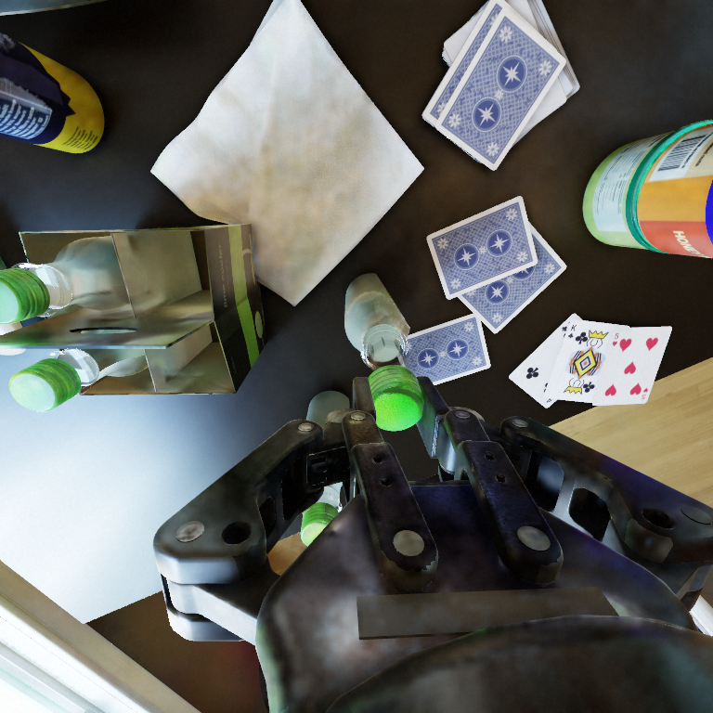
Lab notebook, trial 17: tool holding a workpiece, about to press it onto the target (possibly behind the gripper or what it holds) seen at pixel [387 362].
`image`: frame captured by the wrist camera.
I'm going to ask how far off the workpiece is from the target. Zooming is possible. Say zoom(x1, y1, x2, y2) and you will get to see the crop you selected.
zoom(320, 320, 450, 450)
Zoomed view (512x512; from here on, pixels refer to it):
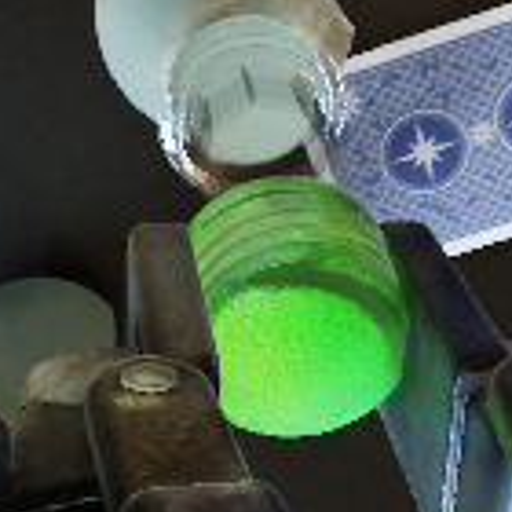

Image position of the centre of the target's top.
[266, 165]

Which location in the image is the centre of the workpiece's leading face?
[279, 262]

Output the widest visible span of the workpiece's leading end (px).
213

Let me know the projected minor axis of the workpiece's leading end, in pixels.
170

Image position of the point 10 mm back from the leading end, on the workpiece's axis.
[291, 313]

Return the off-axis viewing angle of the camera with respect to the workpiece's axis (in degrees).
37

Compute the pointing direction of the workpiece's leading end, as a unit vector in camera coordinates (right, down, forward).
[-0.06, -0.51, 0.86]

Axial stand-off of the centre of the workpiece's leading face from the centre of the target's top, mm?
26.0 mm

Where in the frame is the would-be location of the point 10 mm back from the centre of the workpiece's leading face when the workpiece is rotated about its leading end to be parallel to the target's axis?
[289, 302]

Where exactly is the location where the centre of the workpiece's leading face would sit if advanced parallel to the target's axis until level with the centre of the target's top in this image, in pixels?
[258, 178]

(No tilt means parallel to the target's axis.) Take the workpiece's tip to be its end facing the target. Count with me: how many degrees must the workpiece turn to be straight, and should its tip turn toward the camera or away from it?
9 degrees, away from the camera.

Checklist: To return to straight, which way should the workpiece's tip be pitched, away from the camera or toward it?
The tip should be pitched 9° away from the camera.

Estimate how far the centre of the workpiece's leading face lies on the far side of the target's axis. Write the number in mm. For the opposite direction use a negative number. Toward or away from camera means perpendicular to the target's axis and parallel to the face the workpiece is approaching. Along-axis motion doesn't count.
1.6
